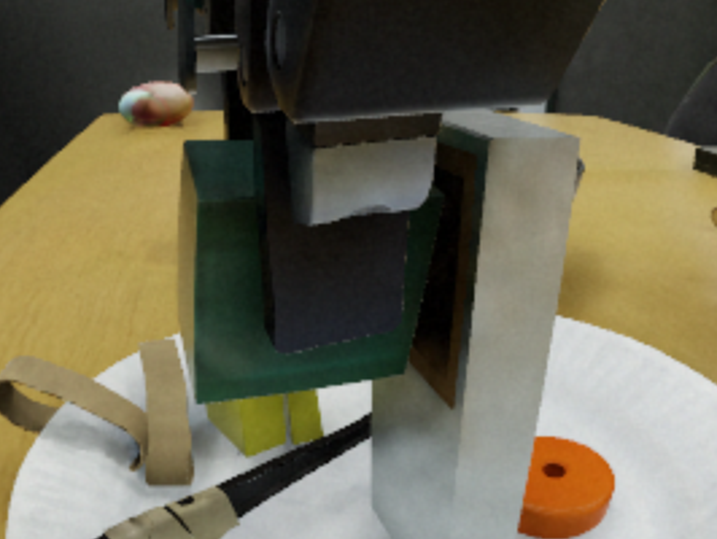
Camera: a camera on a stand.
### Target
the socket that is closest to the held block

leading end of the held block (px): (396,254)
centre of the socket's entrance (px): (419,259)
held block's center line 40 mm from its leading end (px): (184,267)
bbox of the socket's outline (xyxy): [386, 145, 464, 383]
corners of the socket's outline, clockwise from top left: (394,145), (464,179), (447,383), (386,317)
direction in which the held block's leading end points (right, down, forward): [0.84, -0.03, 0.54]
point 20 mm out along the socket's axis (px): (317,271)
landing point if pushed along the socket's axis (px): (411,252)
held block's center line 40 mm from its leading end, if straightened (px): (184,278)
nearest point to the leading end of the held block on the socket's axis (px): (404,261)
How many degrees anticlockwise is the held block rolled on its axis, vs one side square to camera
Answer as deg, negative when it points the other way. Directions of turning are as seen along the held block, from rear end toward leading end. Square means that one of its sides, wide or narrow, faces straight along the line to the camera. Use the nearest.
-31
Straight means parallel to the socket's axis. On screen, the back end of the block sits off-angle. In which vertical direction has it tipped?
Up
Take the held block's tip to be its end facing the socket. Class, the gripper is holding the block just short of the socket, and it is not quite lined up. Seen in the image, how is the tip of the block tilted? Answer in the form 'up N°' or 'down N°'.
down 3°
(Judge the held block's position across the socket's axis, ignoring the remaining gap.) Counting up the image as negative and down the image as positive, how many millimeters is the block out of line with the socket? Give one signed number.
-1 mm
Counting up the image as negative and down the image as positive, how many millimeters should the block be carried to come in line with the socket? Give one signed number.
+1 mm
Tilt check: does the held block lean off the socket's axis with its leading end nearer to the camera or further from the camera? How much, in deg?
further, 3°
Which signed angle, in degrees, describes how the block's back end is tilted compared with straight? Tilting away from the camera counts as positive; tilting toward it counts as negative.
-3°
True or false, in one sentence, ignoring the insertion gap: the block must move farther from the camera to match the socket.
False, it must not move farther from the camera.
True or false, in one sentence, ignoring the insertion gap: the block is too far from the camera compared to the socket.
True, it is too far from the camera.
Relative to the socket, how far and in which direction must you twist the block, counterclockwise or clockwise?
Twist it 10° counterclockwise.
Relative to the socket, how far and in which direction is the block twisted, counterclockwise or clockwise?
It's twisted 10° clockwise.
